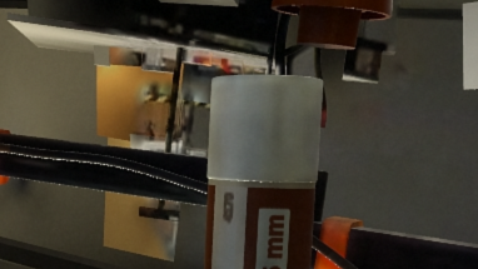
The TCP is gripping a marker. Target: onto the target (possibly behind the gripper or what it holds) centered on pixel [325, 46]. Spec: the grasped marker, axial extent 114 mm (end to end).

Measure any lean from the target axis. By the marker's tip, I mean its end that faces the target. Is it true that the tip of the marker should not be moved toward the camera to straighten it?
No
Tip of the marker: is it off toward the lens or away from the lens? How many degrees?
Away from the lens, 2°
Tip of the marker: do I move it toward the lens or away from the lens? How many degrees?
Toward the lens, 2°
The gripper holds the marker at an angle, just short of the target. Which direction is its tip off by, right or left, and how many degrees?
Left, 5 degrees
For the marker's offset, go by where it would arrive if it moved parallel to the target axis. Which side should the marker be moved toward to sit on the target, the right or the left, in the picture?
right
